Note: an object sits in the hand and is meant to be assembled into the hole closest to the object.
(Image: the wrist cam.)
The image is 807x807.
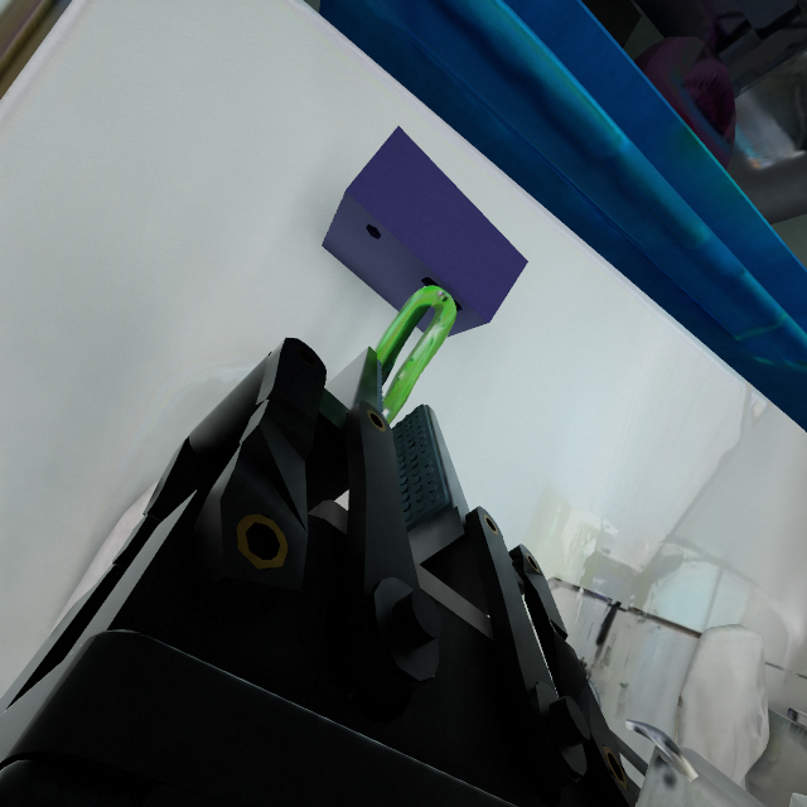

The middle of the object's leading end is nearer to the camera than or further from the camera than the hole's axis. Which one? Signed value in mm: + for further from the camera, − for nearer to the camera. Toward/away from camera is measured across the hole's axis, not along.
-12.7

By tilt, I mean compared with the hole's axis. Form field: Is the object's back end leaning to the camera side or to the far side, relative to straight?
The back end leans 3° to the camera side.

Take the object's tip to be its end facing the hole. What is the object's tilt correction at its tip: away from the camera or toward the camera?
The tip needs 3° toward the camera.

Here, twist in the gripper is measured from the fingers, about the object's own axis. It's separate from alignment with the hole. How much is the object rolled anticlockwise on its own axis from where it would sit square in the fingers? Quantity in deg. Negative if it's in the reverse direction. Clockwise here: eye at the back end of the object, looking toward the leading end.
10

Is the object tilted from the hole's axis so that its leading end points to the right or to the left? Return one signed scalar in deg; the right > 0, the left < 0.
-1
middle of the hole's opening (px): (442, 294)
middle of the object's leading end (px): (443, 293)
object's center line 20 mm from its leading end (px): (421, 327)
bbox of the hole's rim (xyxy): [421, 277, 462, 311]
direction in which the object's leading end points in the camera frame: [0.51, -0.82, 0.27]
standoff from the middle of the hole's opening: 6.3 mm
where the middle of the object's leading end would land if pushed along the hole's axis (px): (450, 283)
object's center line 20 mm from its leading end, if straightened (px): (419, 327)
